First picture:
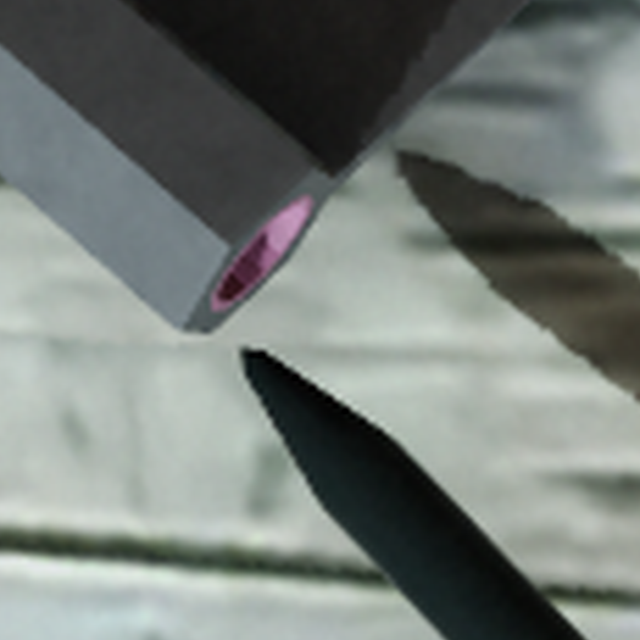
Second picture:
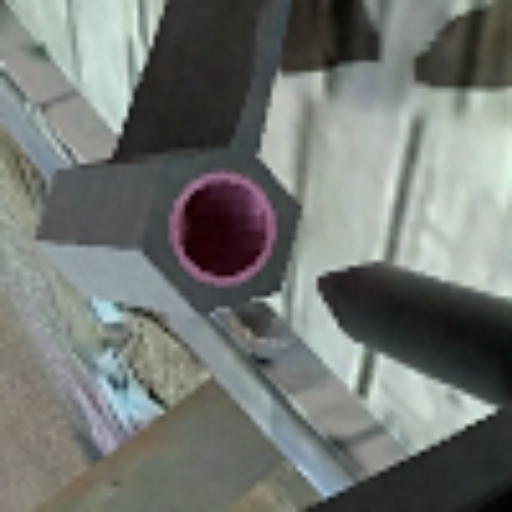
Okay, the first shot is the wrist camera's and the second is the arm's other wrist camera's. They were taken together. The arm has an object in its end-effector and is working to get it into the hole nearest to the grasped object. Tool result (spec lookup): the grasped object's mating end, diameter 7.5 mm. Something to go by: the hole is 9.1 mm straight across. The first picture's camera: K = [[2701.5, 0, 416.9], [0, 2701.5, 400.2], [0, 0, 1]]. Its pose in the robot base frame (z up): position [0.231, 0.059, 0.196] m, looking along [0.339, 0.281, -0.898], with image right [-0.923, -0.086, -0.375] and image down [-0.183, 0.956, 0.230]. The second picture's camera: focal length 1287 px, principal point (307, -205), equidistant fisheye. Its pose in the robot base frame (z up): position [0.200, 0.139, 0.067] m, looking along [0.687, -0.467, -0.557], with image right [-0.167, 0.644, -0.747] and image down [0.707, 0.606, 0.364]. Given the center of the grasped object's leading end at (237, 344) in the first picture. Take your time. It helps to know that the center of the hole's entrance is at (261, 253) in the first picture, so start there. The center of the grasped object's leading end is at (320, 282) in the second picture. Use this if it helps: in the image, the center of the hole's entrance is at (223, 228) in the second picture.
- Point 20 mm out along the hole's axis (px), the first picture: (469, 435)
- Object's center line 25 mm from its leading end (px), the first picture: (458, 579)
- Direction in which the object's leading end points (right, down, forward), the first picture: [-0.66, -0.69, 0.31]
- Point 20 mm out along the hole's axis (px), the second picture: (329, 229)
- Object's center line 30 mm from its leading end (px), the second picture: (458, 335)
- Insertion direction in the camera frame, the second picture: [-0.48, 0.29, 0.83]
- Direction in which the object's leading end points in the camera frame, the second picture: [-0.33, 0.21, 0.92]
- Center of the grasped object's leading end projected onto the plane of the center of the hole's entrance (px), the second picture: (314, 281)
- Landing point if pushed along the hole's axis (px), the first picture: (226, 334)
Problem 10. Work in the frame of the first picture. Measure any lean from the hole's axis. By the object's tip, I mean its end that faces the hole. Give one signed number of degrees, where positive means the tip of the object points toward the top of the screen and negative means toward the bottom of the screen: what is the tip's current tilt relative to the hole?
5
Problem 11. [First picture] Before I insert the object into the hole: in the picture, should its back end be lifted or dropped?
Lifted
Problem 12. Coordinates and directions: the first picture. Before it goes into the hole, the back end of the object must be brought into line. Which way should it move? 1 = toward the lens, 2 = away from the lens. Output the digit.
2
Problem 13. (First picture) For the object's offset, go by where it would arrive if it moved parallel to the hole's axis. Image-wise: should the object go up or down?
Up
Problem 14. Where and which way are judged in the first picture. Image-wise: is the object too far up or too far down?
Too far down
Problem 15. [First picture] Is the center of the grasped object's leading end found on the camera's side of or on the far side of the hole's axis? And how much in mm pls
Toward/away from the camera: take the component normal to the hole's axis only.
Far side, 9.0 mm
